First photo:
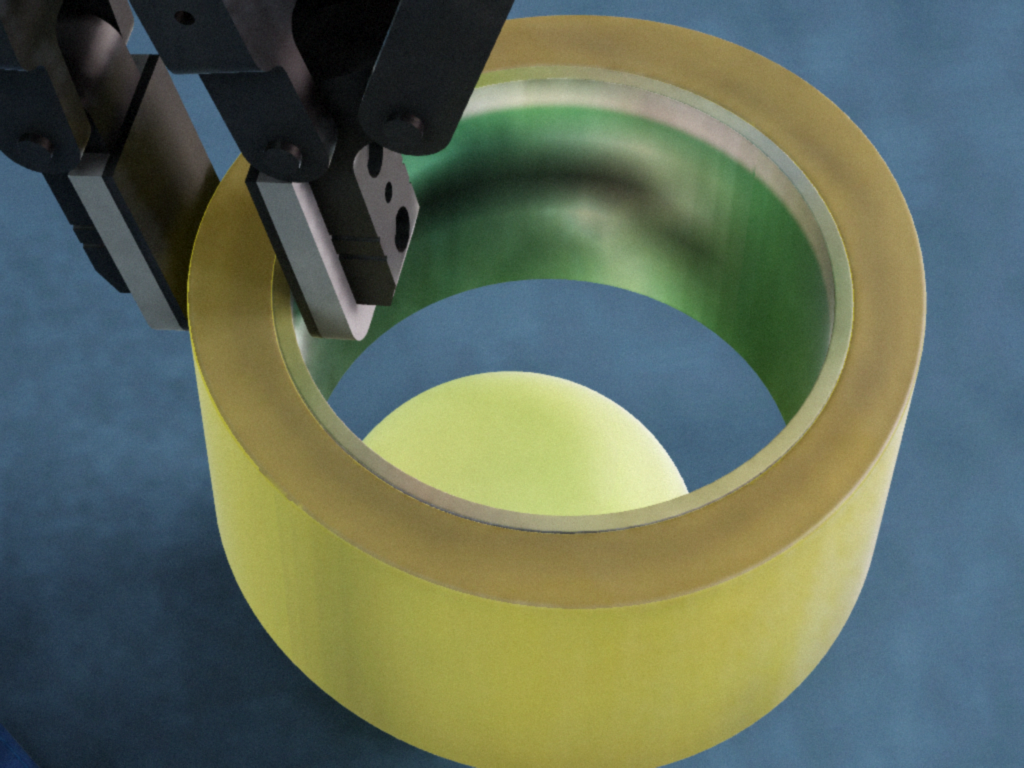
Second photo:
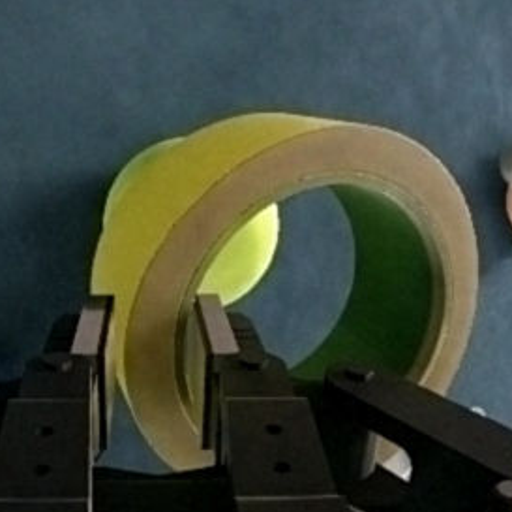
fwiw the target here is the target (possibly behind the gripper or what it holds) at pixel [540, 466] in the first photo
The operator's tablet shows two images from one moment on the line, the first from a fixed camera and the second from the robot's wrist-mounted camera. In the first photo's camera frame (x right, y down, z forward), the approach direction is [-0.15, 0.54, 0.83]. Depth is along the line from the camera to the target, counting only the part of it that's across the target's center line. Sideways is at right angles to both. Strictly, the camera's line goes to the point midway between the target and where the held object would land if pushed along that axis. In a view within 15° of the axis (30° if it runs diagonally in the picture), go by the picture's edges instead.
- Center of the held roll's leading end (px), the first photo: [554, 473]
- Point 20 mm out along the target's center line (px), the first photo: [561, 400]
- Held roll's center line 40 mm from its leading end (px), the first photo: [561, 321]
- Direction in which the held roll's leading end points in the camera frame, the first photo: [-0.01, 0.57, 0.82]
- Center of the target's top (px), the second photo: [232, 245]
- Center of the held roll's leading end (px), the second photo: [253, 275]
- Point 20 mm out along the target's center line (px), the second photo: [264, 260]
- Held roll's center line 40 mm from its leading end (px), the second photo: [311, 319]
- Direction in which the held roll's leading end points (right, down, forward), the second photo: [-0.20, -0.19, 0.96]
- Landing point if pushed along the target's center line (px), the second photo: [236, 266]
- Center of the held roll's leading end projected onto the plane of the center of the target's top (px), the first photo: [542, 509]
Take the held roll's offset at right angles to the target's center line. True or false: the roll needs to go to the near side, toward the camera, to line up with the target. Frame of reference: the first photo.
False
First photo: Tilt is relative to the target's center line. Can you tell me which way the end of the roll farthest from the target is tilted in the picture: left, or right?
Left
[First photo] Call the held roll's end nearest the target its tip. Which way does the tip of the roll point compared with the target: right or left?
Right
